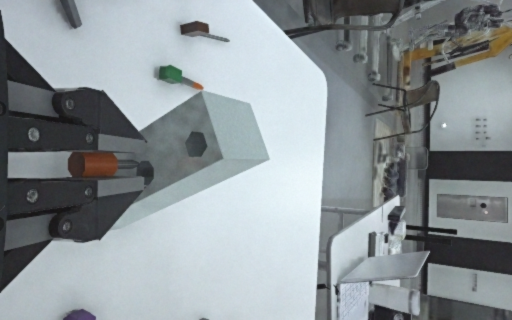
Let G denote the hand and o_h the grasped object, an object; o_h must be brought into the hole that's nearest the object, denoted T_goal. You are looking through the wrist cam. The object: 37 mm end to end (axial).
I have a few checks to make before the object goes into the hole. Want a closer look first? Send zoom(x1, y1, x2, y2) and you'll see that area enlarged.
zoom(50, 110, 200, 260)
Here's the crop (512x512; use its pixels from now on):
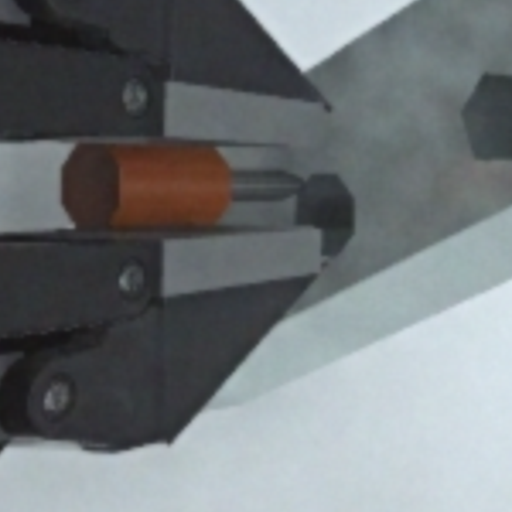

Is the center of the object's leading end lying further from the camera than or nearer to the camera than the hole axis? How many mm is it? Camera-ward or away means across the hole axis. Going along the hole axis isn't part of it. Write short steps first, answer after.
Leading end at (303, 185), hole at (324, 215)
Gap along the axis ≈ 0.6 mm
Pushed straight in, it lands at (306, 185)
Its miss has a component of 17.4 px further from the camera
Scale that way ≈ 4.38 px/mm
Offset = 17.4 / 4.38 = 4.0 mm
So: further, 4.0 mm

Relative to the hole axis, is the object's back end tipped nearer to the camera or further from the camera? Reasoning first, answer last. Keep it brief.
Leading end at (303, 185)
30 mm back along its center line: (135, 186)
If it were straight, that would be at (127, 185)
The difference has a component of 8.0 px nearer to the camera
At about 4.5 px/mm, that's 8.0 / 4.5 = 1.8 mm
Its back end leans asin(1.8 / 30) = 3° that way, so its leading end points further from the camera
So: nearer

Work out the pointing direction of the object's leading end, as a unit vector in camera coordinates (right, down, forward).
[0.46, 0.01, 0.89]

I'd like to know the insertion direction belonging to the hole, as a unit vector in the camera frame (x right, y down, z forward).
[0.51, 0.01, 0.86]
